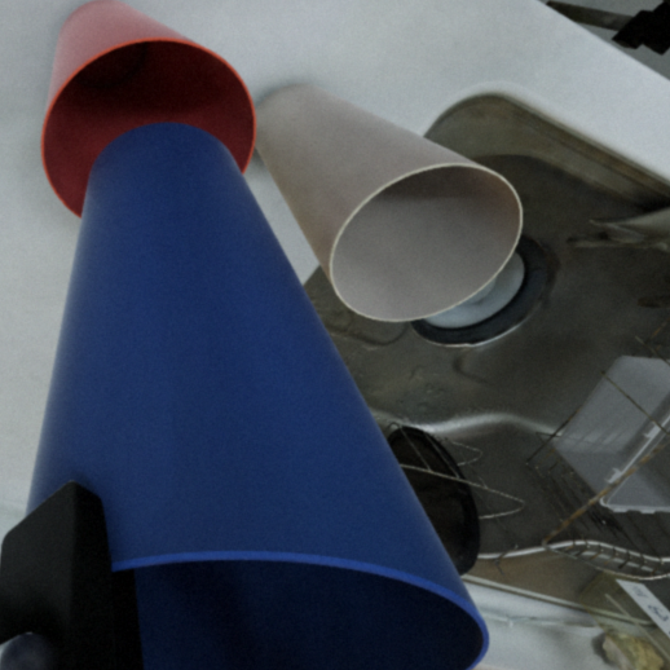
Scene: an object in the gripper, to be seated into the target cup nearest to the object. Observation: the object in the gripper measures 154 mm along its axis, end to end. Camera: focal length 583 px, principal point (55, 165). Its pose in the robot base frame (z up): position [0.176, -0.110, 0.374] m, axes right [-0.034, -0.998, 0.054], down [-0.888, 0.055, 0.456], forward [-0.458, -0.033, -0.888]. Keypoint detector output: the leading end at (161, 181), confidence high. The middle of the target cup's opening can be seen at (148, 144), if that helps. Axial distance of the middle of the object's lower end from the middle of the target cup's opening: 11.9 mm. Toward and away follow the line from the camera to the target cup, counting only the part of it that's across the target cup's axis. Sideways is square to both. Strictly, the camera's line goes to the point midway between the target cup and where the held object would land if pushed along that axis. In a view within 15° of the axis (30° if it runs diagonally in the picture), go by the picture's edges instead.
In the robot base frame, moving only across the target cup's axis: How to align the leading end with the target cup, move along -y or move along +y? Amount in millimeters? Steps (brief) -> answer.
Move right ≈ 1.6 mm, along [0.40, -0.91, 0.00]
Move farther from the camera ≈ -12.1 mm, along [-0.91, -0.40, 0.00]
y: 1.6 × -0.91 + -12.1 × -0.4 = 3.4 mm
=> 3.4 mm +y

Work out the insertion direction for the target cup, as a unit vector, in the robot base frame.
[0.00, 0.00, -1.00]

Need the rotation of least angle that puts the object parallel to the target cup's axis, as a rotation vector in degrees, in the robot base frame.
[7, 8, 0]

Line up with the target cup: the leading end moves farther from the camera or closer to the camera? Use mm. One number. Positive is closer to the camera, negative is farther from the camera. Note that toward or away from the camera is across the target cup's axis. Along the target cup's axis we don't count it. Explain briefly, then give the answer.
Leading end at (161, 181), target cup at (148, 144)
Gap along the axis ≈ 11.9 mm
Pushed straight in, it lands at (155, 168)
Its miss has a component of 24.9 px farther from the camera
Scale that way ≈ 2.06 px/mm
Offset = 24.9 / 2.06 = 12.1 mm
=> 12.1

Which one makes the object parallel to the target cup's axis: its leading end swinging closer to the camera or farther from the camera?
Farther

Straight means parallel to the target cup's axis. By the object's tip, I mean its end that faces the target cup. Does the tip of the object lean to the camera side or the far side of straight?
It leans to the camera side, by 5°.

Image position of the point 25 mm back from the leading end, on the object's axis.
(167, 222)

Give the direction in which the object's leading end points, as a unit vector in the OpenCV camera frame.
[0.06, -0.58, 0.81]

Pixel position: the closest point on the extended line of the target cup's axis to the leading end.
(154, 156)

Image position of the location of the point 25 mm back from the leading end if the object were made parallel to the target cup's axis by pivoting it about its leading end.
(175, 214)

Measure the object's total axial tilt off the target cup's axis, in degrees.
11
